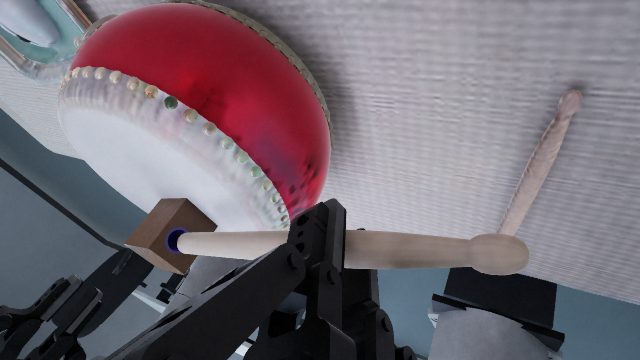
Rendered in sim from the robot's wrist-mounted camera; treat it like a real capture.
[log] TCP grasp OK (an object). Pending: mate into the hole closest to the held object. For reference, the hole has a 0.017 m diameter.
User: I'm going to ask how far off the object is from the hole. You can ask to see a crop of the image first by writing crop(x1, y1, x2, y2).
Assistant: crop(130, 170, 230, 270)
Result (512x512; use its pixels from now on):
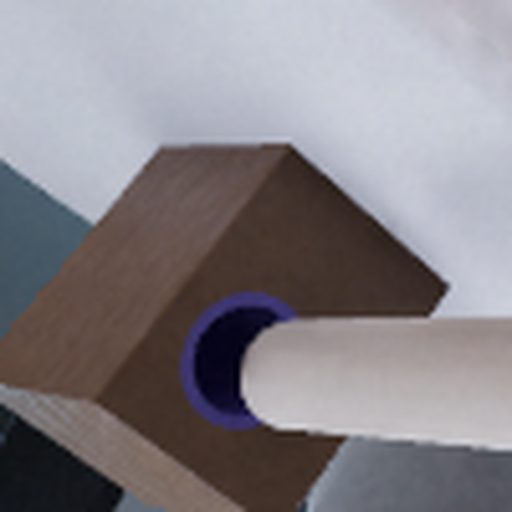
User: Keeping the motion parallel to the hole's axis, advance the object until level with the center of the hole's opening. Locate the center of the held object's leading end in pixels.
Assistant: [230, 365]
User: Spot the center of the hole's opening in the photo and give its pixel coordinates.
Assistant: [246, 360]
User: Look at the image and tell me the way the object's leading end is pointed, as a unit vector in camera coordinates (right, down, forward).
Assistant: [-0.65, 0.11, 0.75]
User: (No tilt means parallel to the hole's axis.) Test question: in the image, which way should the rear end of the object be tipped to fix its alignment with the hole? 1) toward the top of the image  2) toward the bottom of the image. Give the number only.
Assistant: 2
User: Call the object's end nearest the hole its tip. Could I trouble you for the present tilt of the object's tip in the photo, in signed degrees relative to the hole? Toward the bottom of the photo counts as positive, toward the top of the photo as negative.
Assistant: +2°
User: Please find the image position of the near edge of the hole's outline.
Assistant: [194, 352]
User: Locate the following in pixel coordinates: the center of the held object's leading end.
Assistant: [288, 374]
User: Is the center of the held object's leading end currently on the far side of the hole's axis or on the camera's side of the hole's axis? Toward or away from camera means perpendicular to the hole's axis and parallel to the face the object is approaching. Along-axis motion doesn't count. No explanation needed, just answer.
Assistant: Camera's side
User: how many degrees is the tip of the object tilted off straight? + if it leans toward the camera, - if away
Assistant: -8°
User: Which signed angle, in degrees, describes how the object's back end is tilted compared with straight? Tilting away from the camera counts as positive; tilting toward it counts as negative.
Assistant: -8°
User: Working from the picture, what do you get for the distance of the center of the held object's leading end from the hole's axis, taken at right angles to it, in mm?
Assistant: 3 mm
